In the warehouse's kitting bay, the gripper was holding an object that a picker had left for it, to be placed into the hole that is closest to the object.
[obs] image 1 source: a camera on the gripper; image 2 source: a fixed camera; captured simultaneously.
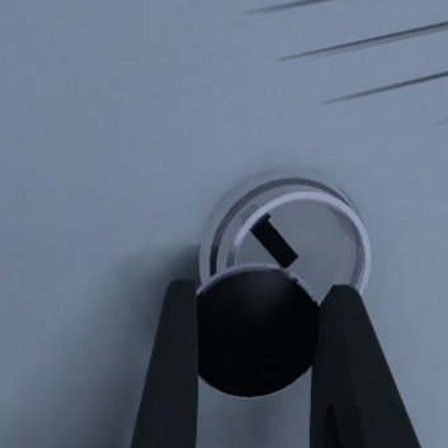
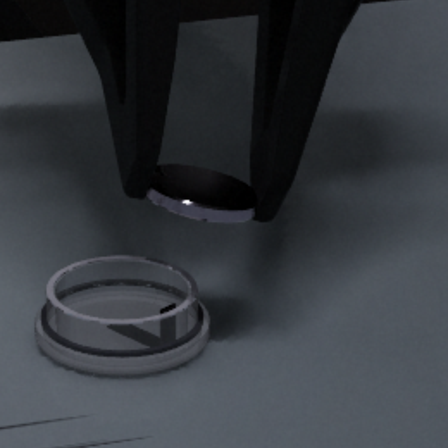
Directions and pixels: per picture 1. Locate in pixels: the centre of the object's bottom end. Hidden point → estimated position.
[251, 325]

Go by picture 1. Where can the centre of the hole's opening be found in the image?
[300, 267]

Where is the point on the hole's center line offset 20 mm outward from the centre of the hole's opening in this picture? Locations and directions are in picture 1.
[353, 308]

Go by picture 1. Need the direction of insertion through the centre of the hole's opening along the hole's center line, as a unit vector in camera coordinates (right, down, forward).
[-0.38, -0.16, 0.91]

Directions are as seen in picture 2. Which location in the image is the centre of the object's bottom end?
[197, 203]

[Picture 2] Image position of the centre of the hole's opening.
[121, 288]

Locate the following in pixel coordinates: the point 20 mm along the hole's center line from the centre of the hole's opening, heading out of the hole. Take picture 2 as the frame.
[121, 178]

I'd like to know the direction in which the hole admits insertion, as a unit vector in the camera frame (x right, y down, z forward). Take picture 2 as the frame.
[0.03, 0.91, 0.41]

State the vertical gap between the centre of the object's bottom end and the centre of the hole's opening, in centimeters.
1.36

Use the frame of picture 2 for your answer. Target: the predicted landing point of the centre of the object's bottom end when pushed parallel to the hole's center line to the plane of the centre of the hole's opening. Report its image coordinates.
[196, 276]

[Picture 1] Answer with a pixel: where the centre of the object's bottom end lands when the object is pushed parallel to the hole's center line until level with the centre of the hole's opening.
[223, 295]

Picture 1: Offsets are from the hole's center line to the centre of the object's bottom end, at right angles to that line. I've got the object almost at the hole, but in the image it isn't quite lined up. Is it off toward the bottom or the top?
bottom

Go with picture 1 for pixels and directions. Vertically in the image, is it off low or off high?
Low

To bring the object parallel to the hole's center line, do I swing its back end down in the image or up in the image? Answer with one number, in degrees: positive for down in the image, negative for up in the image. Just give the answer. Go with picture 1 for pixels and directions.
-3

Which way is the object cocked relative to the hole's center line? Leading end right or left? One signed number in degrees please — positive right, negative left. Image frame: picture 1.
+12

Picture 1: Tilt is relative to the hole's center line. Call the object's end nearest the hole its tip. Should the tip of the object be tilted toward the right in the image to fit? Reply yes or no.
no

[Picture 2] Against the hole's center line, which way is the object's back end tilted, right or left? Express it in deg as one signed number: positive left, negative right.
-12
